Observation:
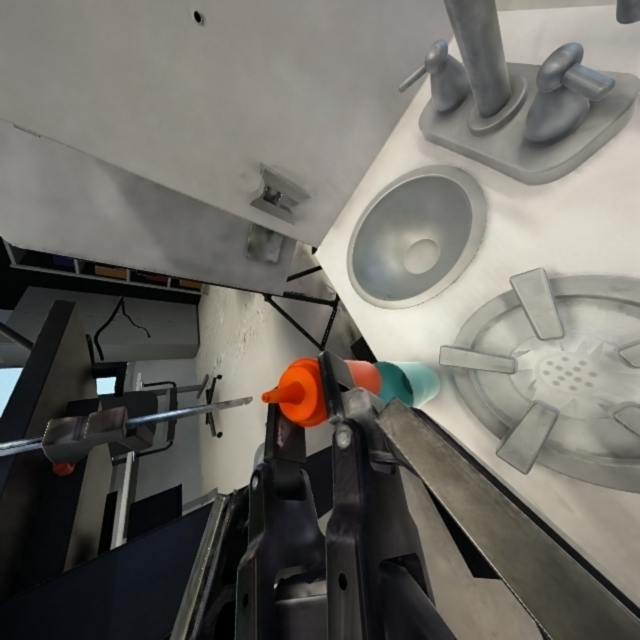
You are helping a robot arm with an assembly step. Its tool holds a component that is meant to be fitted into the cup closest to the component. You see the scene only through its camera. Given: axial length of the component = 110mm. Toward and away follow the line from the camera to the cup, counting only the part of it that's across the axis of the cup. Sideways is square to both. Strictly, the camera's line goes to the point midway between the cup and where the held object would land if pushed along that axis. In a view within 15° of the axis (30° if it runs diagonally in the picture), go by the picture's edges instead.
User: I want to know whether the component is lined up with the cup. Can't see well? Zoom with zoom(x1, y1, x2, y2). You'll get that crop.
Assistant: zoom(140, 220, 450, 530)
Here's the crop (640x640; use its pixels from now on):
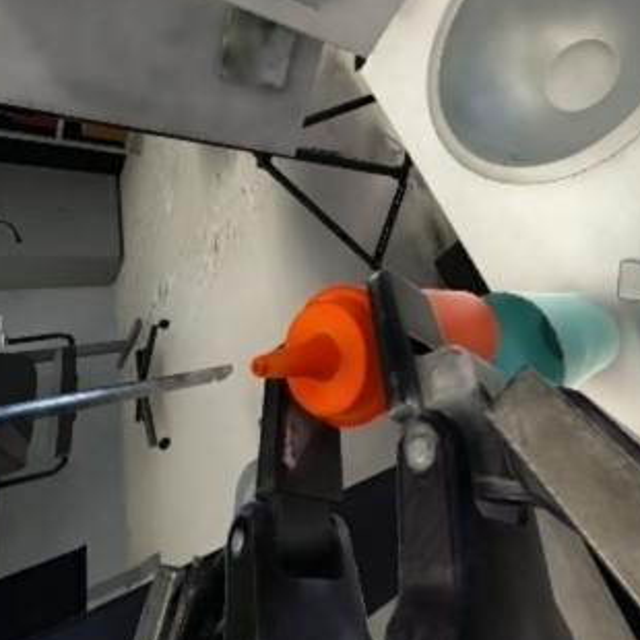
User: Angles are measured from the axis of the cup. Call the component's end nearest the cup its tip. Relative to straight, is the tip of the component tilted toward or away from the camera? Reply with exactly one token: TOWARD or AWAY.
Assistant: AWAY
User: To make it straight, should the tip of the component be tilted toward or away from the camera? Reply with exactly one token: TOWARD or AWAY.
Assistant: TOWARD
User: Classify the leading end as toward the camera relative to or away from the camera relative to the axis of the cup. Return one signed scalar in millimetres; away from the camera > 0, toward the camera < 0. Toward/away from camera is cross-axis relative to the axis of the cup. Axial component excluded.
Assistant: 14.6
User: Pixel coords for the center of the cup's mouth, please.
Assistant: (506, 350)
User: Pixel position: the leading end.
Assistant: (460, 331)
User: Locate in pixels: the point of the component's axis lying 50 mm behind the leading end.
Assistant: (403, 342)
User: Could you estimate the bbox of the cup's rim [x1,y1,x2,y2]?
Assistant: [461, 294, 562, 411]
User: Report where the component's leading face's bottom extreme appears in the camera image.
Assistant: (472, 373)
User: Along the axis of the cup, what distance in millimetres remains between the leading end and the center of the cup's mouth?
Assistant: 7.0 mm
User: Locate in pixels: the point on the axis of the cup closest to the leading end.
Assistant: (497, 353)
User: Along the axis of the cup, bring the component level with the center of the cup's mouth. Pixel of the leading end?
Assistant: (469, 329)
